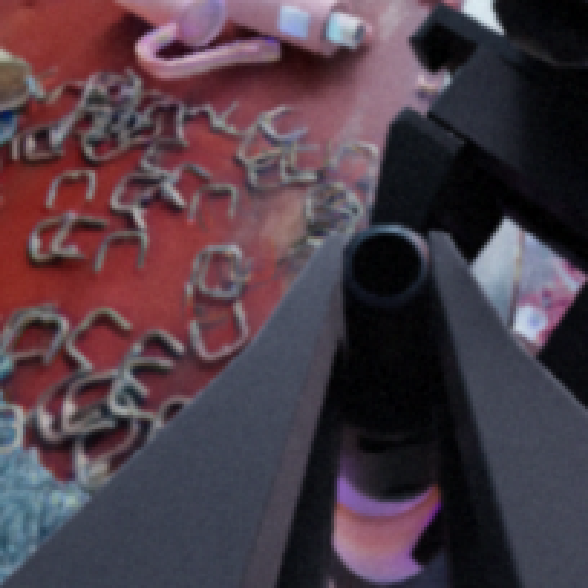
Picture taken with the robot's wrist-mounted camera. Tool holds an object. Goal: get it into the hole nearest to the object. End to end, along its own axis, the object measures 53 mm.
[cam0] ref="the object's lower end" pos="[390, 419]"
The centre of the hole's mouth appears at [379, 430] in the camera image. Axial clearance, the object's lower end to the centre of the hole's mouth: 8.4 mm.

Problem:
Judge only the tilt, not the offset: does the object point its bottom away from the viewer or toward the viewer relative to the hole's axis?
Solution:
toward
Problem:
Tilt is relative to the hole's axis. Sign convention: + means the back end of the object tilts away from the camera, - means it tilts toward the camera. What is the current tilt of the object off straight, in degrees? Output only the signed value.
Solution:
+4
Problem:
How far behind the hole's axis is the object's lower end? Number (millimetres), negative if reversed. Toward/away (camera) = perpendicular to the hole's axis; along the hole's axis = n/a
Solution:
-0.8
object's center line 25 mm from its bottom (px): [388, 356]
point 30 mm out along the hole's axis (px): [374, 372]
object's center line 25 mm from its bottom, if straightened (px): [388, 368]
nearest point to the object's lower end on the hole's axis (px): [377, 416]
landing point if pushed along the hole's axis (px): [391, 434]
